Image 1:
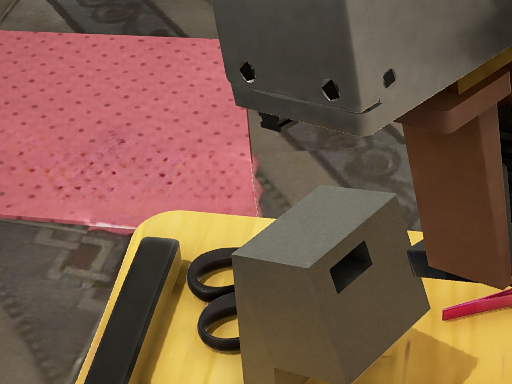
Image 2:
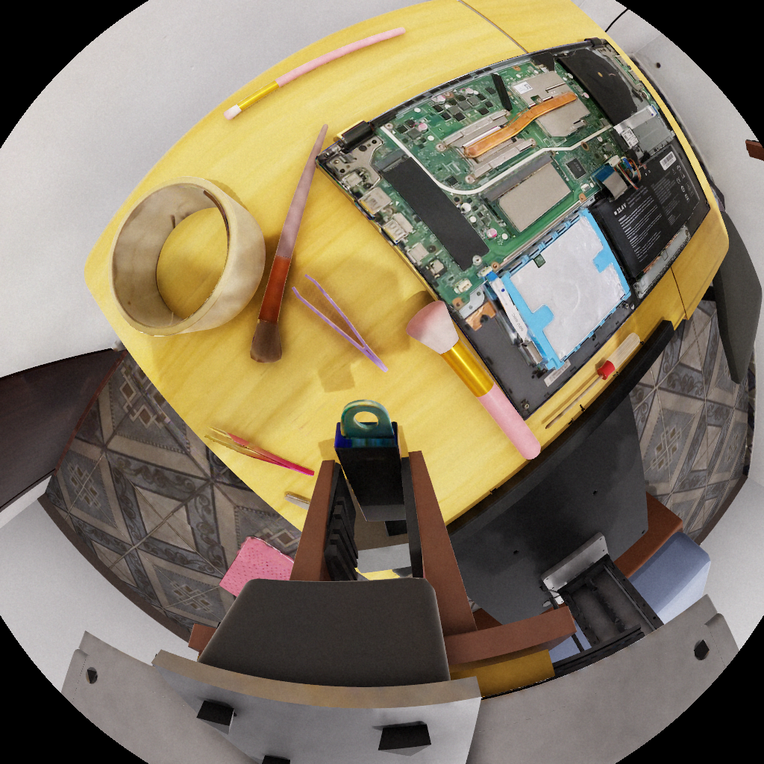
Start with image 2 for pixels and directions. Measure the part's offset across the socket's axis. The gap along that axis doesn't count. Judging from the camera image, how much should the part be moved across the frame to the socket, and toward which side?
5.9 mm toward the right
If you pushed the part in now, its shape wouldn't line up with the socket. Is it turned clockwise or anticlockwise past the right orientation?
It's turned clockwise past it.
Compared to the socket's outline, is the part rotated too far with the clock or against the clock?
with
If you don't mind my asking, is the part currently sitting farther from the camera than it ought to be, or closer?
closer
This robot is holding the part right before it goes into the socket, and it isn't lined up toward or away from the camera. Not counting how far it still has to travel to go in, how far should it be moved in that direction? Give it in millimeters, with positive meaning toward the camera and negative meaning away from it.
-6.8 mm
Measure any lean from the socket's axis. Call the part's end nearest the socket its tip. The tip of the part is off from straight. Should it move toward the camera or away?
toward
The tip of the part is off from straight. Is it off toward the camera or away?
away
